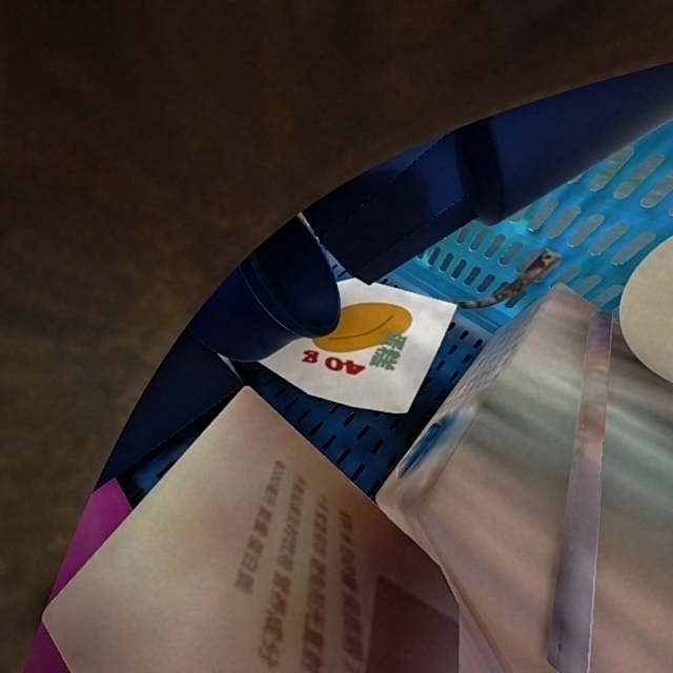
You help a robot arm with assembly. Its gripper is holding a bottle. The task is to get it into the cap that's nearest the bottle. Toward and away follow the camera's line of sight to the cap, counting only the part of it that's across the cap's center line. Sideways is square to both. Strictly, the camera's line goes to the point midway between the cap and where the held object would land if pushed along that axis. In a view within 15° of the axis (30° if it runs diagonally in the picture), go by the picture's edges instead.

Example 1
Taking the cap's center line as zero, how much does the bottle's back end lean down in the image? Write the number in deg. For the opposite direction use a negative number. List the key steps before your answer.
Leading end at [333, 221]
20 mm back along its center line: [397, 166]
If it were straight, that would be at [402, 177]
The difference has a component of 13.1 px up in the image
At about 4.62 px/mm, that's 13.1 / 4.62 = 2.8 mm
Its back end leans asin(2.8 / 20) = 8° that way, so its leading end points down in the image
Answer: -8
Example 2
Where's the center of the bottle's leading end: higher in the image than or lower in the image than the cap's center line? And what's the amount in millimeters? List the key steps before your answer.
Leading end at [333, 221], cap at [302, 265]
Gap along the axis ≈ 15.4 mm
Pushed straight in, it lands at [291, 247]
Its miss has a component of 21.1 px up in the image
Scale that way ≈ 3.39 px/mm
Offset = 21.1 / 3.39 = 6.2 mm
Answer: Higher, 6.2 mm
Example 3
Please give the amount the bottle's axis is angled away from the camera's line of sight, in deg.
77 degrees
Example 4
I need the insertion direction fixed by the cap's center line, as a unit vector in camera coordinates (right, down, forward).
[-0.85, 0.31, 0.43]
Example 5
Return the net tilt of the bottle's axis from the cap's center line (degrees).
8 degrees
